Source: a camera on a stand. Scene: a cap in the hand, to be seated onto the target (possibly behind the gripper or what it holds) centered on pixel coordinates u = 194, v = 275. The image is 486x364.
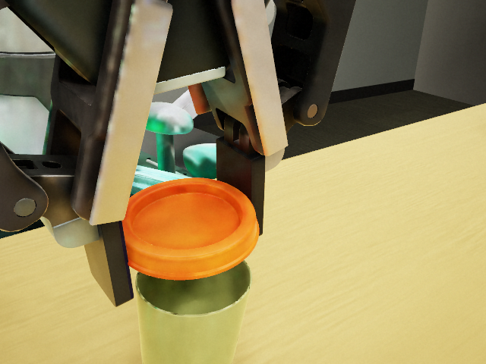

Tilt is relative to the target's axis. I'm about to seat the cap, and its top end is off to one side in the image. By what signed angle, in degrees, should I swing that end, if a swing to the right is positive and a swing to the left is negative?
1.7°
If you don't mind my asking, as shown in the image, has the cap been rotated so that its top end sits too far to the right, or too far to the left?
Its top end sits 1.7° too far to the left.
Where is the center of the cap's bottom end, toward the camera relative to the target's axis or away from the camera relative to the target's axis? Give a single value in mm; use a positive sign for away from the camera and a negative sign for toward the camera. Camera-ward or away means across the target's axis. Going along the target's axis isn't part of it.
-2.7
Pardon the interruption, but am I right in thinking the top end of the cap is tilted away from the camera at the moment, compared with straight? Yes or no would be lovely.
No
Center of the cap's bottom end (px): [188, 230]
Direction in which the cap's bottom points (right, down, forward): [0.00, 0.87, 0.50]
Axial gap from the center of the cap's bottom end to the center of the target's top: 21.5 mm
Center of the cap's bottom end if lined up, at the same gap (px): [193, 226]
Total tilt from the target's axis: 5.7°
